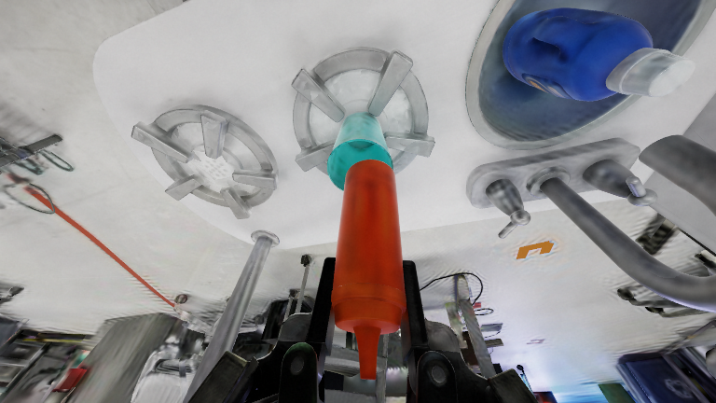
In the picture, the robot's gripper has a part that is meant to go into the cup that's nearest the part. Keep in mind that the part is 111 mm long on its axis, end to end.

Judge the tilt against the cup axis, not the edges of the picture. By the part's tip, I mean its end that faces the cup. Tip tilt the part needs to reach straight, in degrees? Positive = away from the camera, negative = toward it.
+4°

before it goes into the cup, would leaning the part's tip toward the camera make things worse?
yes

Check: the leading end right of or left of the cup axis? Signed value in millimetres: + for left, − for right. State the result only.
-7.6

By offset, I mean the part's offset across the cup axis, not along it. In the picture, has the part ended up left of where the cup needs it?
No

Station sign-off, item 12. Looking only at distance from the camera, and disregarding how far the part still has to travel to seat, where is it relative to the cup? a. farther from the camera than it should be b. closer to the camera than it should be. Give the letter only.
a

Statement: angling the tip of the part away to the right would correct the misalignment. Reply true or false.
false

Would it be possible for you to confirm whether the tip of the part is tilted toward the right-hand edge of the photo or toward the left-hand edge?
It is tilted toward the right-hand edge.
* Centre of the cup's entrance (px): [359, 170]
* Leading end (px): [370, 179]
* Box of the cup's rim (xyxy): [328, 141, 391, 194]
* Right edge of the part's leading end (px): [395, 179]
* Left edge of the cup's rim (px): [328, 170]
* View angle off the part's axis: 40°
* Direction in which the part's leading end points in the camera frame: [0.05, -0.72, 0.69]
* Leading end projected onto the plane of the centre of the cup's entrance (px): [370, 173]
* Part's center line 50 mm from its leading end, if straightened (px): [371, 233]
